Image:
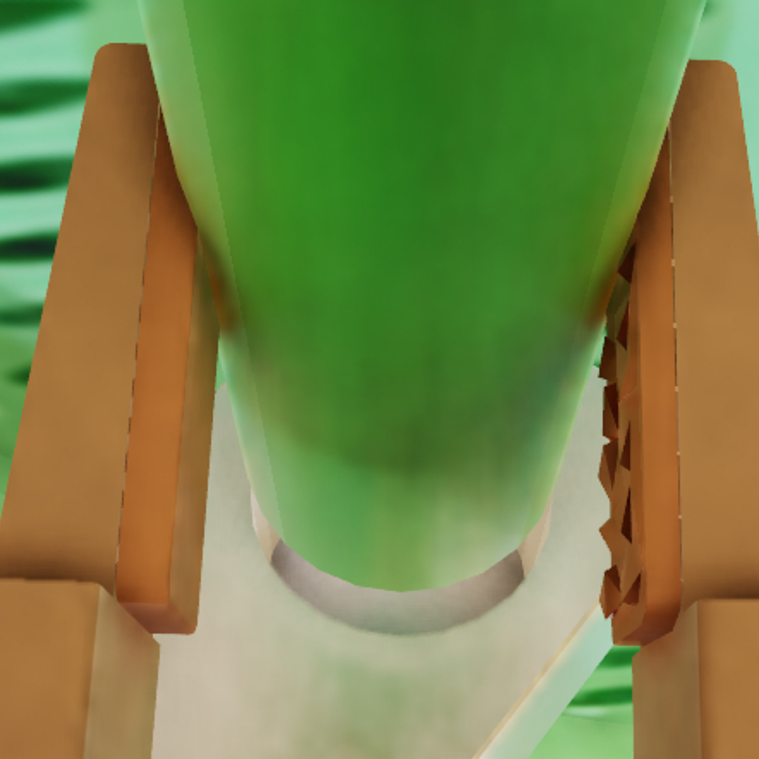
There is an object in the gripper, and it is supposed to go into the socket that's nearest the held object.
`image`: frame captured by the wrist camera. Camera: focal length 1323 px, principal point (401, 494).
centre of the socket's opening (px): (401, 493)
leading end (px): (402, 441)
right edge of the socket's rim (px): (552, 502)
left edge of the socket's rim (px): (250, 485)
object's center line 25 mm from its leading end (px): (407, 307)
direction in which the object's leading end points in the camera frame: [-0.01, 0.39, 0.92]
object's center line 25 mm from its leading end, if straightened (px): (411, 288)
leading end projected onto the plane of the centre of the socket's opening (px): (398, 524)
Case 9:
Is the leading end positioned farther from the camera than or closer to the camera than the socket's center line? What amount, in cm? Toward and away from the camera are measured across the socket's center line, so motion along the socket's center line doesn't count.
0.37 cm closer
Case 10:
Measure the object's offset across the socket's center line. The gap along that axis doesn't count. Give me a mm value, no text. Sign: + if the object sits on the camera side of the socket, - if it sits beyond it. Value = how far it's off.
3.7
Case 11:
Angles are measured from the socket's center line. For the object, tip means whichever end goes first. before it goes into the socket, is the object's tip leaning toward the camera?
no
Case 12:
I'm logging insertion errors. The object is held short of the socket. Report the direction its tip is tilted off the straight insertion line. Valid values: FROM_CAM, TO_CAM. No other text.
FROM_CAM
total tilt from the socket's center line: 4°
